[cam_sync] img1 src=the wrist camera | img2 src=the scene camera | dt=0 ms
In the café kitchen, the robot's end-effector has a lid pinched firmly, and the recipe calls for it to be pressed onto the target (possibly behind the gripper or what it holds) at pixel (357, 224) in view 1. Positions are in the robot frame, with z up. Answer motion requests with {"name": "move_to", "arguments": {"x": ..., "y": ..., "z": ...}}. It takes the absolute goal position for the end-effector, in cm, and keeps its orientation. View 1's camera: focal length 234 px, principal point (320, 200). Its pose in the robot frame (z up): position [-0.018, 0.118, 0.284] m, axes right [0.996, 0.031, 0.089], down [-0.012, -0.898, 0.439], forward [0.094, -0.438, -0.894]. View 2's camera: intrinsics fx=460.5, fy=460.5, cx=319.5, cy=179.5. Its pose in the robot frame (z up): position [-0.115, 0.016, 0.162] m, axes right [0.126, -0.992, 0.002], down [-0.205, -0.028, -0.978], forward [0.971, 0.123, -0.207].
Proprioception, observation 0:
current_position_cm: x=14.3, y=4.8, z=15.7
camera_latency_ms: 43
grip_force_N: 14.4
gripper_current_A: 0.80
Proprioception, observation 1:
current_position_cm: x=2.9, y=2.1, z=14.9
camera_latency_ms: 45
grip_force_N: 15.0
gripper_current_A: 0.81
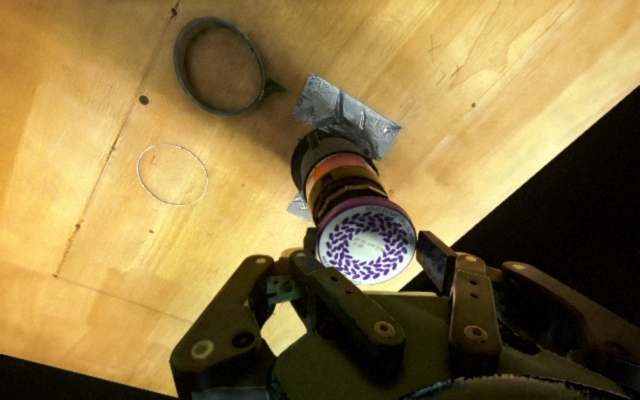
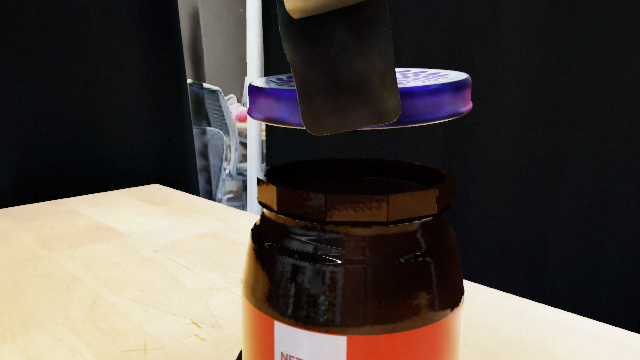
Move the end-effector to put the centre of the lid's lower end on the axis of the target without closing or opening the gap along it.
{"name": "move_to", "arguments": {"x": 2.9, "y": 2.1, "z": 14.9}}

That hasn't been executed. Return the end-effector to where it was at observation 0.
{"name": "move_to", "arguments": {"x": 14.3, "y": 4.8, "z": 15.7}}

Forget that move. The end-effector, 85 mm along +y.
{"name": "move_to", "arguments": {"x": 2.9, "y": 10.6, "z": 14.9}}
